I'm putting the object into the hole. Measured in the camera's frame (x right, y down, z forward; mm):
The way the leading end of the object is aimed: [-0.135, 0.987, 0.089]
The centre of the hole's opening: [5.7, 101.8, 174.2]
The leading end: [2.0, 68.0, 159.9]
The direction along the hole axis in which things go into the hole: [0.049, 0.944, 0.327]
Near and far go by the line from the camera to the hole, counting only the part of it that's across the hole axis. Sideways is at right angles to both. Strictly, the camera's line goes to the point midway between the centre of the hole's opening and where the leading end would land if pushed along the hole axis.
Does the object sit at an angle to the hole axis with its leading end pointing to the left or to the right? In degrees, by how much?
Left, 10.8°
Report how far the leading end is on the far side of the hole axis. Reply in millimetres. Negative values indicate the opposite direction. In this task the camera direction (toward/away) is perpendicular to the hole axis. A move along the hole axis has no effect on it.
-2.4
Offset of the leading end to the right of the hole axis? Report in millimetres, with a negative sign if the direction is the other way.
-2.0
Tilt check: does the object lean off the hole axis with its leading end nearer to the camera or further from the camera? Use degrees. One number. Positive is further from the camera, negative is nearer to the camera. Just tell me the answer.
-13.9
